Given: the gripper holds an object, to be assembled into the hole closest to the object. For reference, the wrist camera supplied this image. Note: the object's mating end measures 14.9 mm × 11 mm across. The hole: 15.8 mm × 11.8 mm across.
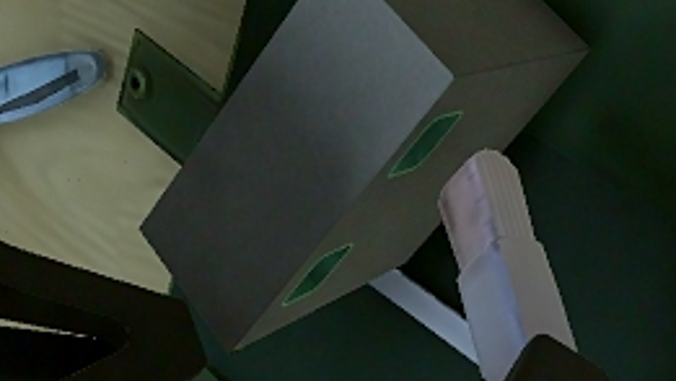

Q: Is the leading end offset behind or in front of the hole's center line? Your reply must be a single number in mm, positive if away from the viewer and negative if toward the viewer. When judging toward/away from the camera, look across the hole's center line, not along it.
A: 0.7
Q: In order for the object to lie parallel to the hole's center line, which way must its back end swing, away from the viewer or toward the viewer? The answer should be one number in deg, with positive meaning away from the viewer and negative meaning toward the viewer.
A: 22.6
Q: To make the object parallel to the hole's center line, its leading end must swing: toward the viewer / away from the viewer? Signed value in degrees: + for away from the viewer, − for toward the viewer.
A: -22.6
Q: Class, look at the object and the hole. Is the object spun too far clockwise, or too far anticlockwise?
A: anticlockwise
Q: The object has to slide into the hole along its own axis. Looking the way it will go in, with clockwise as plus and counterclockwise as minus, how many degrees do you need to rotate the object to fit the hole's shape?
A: +9.1°
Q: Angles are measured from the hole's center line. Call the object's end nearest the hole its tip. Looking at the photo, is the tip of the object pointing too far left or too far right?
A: It's pointing too far right.
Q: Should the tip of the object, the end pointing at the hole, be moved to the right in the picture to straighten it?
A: No
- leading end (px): [472, 170]
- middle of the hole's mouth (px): [425, 143]
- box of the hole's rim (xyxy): [387, 112, 463, 176]
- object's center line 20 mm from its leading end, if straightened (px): [542, 247]
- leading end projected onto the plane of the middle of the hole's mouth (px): [439, 132]
